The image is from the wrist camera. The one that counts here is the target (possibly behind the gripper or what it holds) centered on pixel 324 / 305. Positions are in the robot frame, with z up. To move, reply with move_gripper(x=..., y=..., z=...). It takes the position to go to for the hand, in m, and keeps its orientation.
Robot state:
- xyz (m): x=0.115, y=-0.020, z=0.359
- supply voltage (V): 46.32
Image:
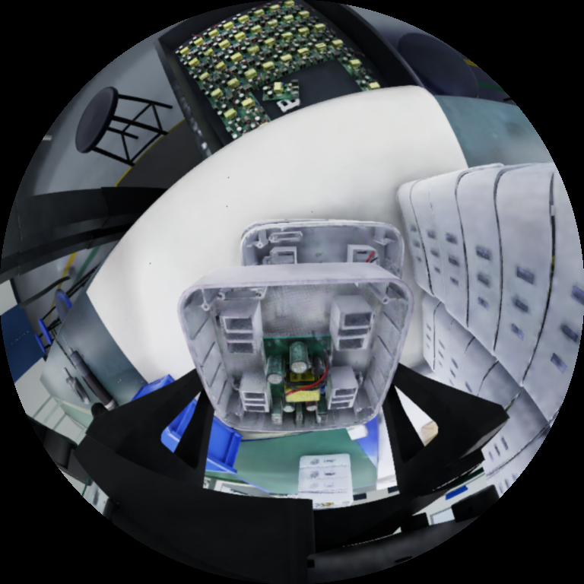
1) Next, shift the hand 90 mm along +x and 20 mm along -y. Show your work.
Now at x=0.115, y=-0.020, z=0.359
Move by x=0.090, y=-0.020, z=0.000
x: 0.115 + 0.090 = 0.205
y: -0.020 - 0.020 = -0.040
z: 0.359 + 0.000 = 0.359
Answer: move_gripper(x=0.205, y=-0.040, z=0.359)
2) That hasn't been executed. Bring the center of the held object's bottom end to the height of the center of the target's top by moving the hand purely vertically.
move_gripper(x=0.115, y=-0.020, z=0.338)
